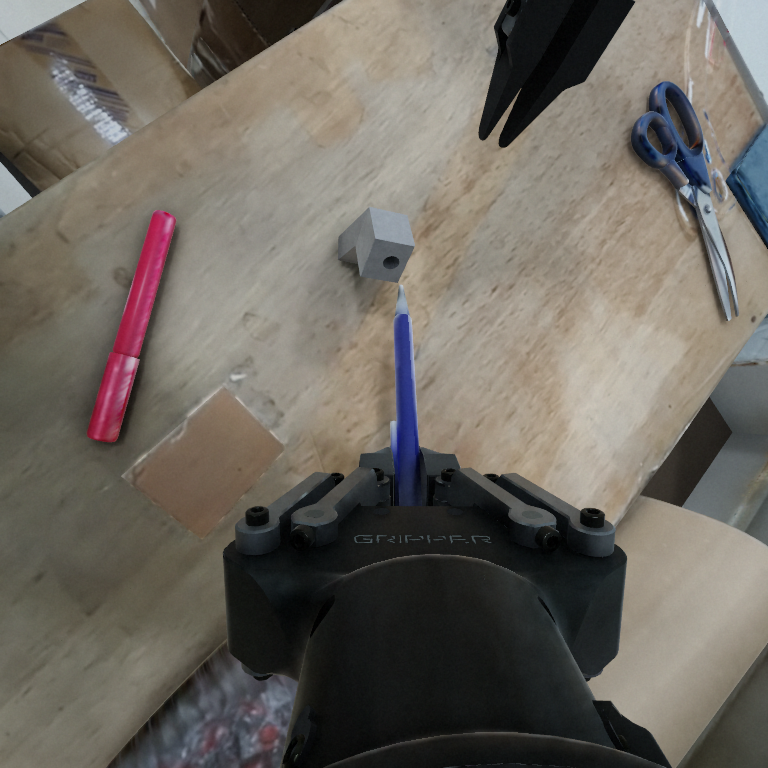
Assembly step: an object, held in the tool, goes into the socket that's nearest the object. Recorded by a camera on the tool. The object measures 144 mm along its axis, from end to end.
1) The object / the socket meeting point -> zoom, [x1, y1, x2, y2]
[350, 210, 480, 340]
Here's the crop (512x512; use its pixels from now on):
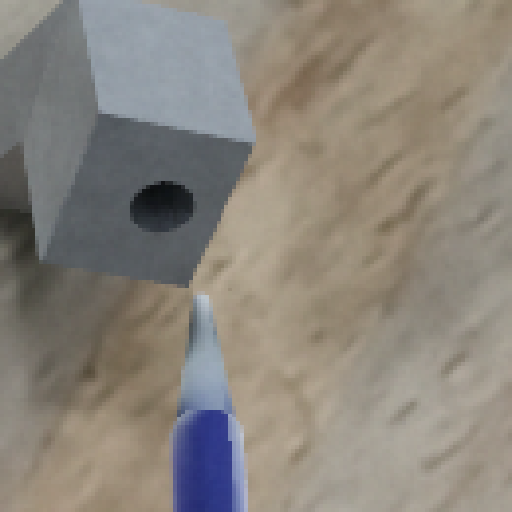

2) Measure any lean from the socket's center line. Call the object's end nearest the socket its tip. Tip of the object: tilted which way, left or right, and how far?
7° to the right

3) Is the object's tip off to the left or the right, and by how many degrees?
The right, 7°

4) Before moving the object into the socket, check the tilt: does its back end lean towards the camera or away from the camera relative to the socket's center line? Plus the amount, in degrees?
2° away

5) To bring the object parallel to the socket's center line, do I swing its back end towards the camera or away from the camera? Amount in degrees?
2° towards

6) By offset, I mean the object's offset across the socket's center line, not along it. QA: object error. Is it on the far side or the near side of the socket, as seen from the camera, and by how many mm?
Near side, 5 mm

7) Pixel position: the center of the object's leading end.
(201, 298)

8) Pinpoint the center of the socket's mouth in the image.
(162, 207)

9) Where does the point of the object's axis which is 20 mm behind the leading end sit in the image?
(206, 409)

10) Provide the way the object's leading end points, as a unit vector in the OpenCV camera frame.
[-0.02, -0.84, 0.55]

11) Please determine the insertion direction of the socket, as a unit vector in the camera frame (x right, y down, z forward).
[-0.13, -0.80, 0.58]

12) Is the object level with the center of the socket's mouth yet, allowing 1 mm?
no

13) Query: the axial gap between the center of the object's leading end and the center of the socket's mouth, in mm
25

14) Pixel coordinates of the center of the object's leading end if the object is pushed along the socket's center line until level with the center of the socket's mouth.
(174, 178)

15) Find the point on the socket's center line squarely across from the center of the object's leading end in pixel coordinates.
(187, 327)
